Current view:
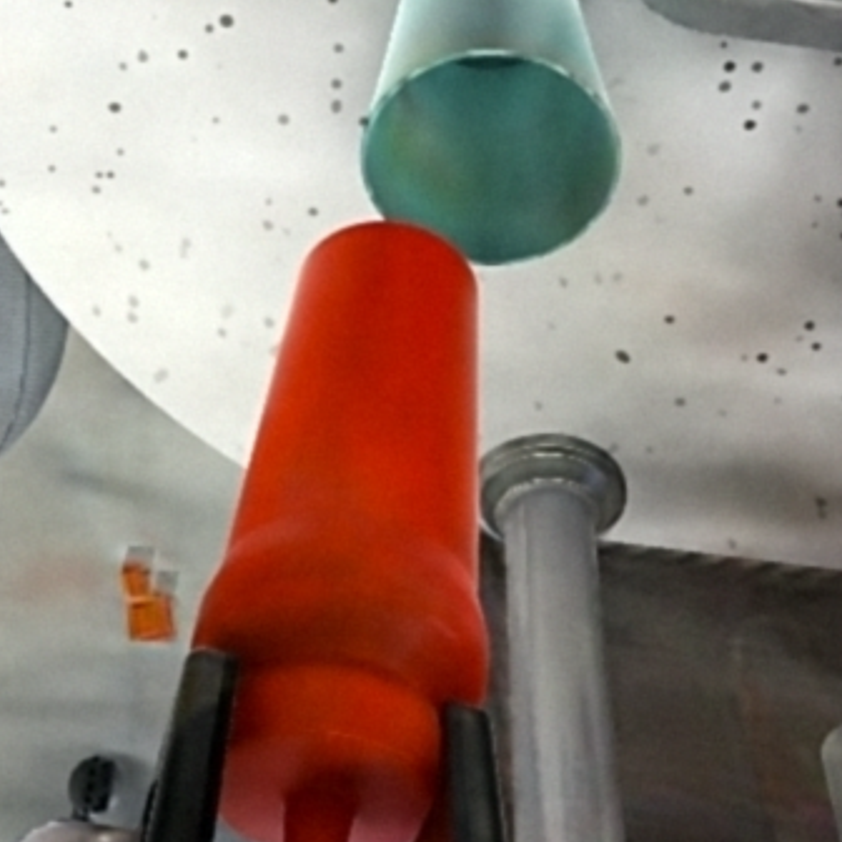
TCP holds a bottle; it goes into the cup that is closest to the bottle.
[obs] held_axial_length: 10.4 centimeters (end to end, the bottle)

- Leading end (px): [388, 288]
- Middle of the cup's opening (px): [490, 163]
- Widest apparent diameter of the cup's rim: 248 px
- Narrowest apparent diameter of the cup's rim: 204 px
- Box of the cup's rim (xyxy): [367, 55, 615, 261]
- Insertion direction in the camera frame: [0.04, -0.52, 0.86]
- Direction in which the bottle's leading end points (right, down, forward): [0.07, -0.53, 0.85]
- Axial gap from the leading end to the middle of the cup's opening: 26 mm
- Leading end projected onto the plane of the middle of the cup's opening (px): [396, 197]

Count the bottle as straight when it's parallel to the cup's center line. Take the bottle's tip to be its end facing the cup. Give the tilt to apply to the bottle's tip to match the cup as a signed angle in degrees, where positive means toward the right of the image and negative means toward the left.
-2°

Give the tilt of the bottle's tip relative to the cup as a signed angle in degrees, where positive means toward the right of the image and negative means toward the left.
+2°

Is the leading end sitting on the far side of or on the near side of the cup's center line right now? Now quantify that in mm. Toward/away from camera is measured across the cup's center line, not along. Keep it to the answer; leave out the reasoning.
9 mm to the far side

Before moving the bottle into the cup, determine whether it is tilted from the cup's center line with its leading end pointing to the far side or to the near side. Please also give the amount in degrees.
1° to the near side
